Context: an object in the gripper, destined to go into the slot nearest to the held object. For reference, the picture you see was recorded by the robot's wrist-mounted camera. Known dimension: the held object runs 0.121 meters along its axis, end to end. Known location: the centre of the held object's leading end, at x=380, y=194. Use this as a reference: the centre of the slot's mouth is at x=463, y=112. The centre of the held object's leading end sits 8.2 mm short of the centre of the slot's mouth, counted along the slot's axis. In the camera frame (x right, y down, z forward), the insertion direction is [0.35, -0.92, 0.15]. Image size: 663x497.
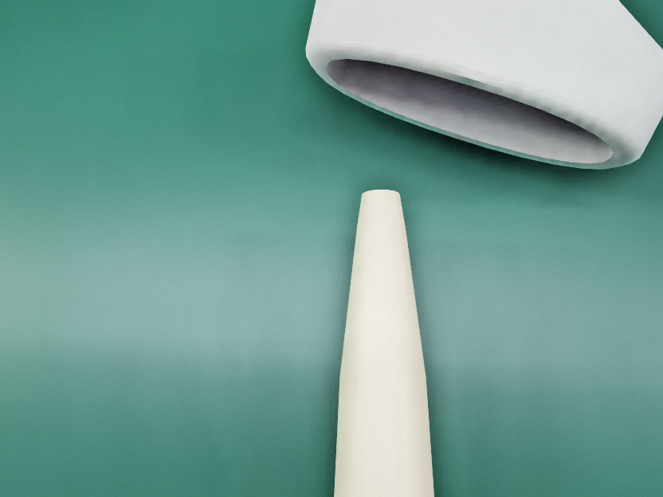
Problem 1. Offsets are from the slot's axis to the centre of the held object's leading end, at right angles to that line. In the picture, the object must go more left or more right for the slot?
More right

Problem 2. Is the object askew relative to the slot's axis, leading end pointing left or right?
left

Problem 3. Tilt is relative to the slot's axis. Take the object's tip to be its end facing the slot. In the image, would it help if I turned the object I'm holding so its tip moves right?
Yes
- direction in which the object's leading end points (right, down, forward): [0.00, -0.98, 0.19]
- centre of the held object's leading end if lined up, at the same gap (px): x=427, y=212
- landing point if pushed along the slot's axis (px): x=418, y=94
